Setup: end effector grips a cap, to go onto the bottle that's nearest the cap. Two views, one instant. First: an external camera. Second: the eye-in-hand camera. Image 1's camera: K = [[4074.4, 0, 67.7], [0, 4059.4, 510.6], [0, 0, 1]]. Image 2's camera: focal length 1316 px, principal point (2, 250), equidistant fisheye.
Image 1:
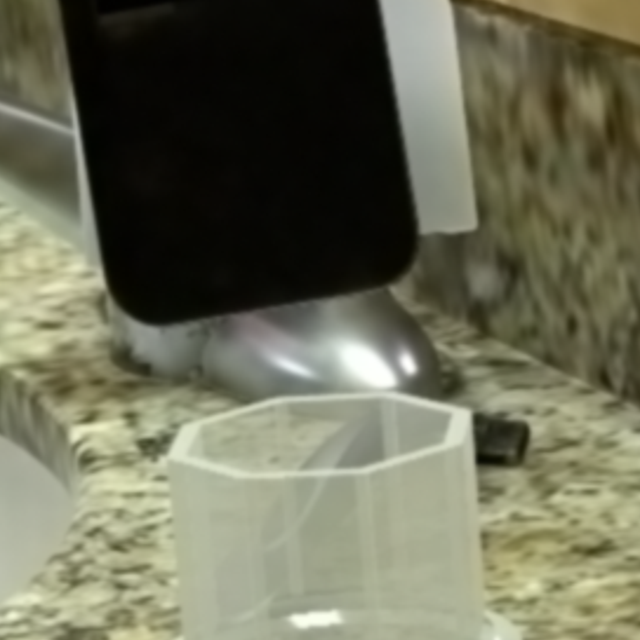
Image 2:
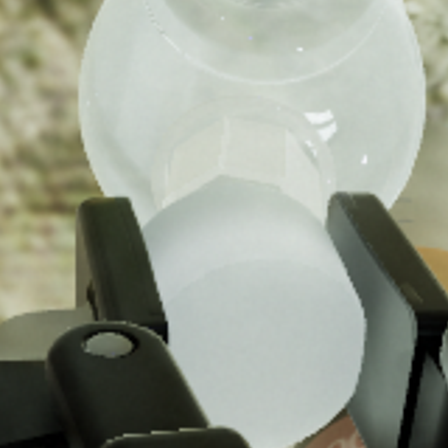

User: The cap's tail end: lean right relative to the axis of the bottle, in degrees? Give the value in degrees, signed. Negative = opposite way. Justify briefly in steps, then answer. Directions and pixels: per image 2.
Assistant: Leading end at (228, 284)
10 mm back along its center line: (242, 325)
If it were straight, that would be at (223, 326)
The difference has a component of 19.3 px right
At about 8.11 px/mm, that's 19.3 / 8.11 = 2.4 mm
Its tail end leans asin(2.4 / 10) = 14° that way, so its leading end points left
Answer: +14
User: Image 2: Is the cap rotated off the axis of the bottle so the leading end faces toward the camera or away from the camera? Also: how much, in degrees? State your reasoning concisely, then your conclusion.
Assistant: Leading end at (228, 284)
10 mm back along its center line: (242, 325)
If it were straight, that would be at (223, 326)
The difference has a component of 1.9 px toward the camera
At about 6.88 px/mm, that's 1.9 / 6.88 = 0.3 mm
Its tail end leans asin(0.3 / 10) = 2° that way, so its leading end points away from the camera
Answer: 2° away
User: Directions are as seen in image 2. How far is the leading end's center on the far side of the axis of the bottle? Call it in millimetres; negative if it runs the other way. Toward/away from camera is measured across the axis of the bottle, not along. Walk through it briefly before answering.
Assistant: Image 2: leading end at (228, 284), bottle at (237, 241)
Image 1: leading end at (281, 249), bottle at (320, 433)
Let g be the gap along the axis, d the offset away from image 2's camera, and s the offset to the right in image 2
s ≈ -0.6 mm
In image 2 it looks 5.6 mm out along the axis: 0.49 g + 0.87 d = 5.6
In image 1 it looks 13.8 mm out along the axis: 0.96 g - 0.01 d + 0.27 s = 13.8
Solving: g = 14.5 mm, d = -1.7 mm
Answer: -1.7
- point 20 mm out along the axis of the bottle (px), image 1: (299, 173)
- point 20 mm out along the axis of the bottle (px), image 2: (228, 319)
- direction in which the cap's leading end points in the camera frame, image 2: [-0.03, -0.48, 0.88]
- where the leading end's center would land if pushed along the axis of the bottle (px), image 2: (234, 229)
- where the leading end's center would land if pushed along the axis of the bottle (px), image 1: (297, 437)
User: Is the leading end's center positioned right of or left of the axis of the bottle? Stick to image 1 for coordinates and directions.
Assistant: left
